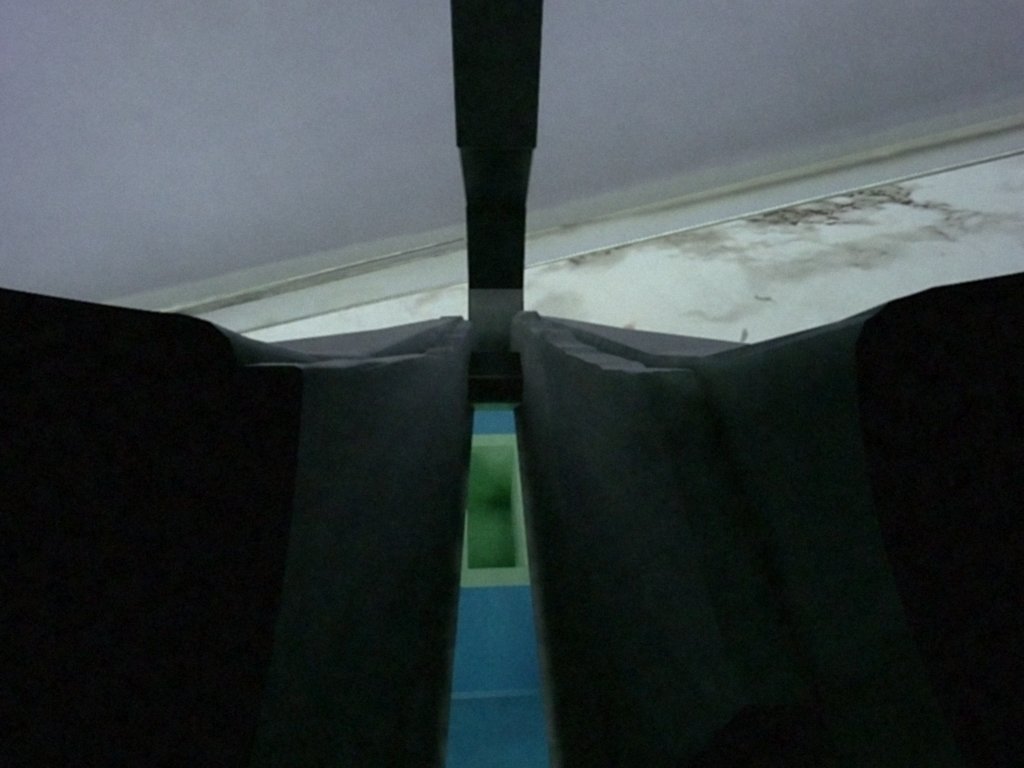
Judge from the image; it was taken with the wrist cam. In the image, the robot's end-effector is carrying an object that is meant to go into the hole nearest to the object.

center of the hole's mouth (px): x=493, y=500
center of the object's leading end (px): x=495, y=410
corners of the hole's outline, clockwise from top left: x=466, y=446, x=513, y=445, x=525, y=567, x=467, y=569
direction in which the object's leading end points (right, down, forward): [-0.02, 0.77, 0.64]
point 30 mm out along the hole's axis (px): x=495, y=407
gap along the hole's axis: 37.3 mm
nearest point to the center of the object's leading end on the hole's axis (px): x=496, y=380
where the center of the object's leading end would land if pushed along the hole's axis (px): x=492, y=531
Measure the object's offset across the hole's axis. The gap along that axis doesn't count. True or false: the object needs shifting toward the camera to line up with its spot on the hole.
False
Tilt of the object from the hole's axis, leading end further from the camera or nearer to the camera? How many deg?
0.1° nearer
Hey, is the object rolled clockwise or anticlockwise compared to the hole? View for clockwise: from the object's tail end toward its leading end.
clockwise
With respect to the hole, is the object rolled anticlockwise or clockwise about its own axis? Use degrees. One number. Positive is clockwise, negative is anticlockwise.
2.3
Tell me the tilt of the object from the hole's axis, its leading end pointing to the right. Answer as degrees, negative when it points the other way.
1.1
